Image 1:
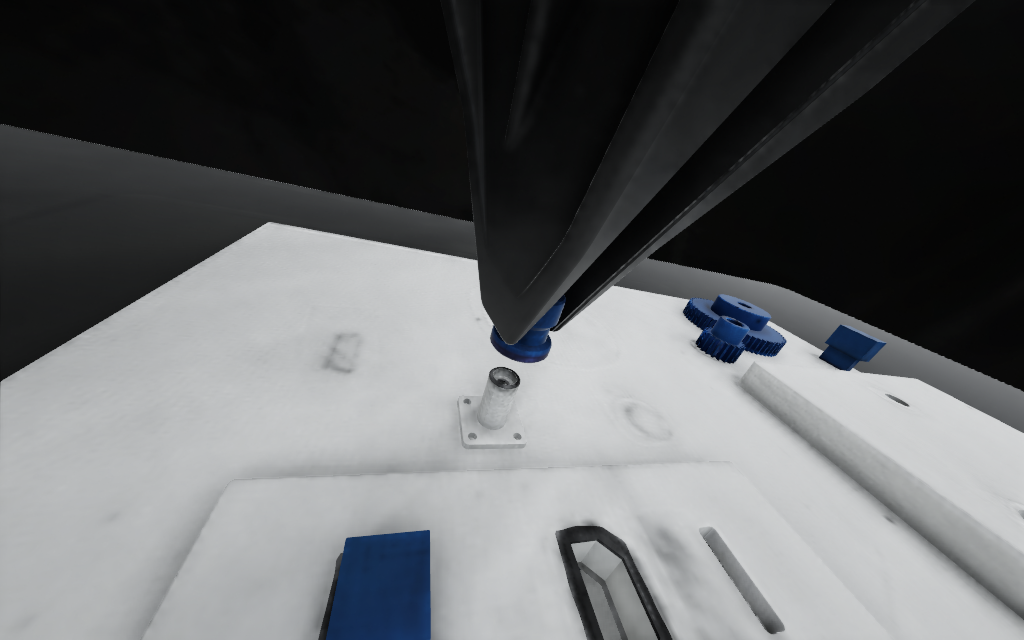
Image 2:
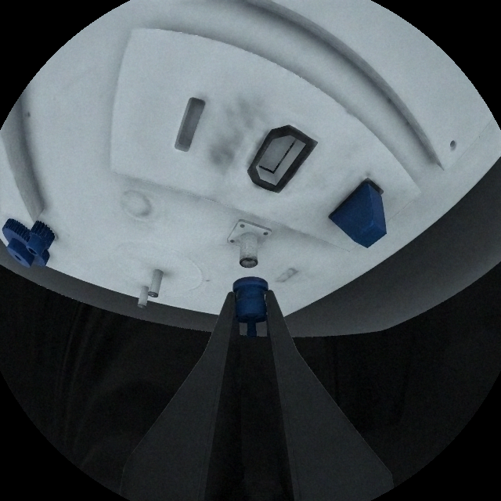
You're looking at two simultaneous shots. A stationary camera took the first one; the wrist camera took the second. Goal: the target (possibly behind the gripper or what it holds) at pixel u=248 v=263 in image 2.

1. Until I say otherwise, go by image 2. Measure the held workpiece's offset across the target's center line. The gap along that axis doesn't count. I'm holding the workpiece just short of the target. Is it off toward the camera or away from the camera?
It's off toward the camera.
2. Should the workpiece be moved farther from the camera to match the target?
Yes
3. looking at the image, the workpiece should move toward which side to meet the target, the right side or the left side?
the left side
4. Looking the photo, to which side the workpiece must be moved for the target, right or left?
Left
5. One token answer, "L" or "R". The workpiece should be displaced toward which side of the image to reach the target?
L
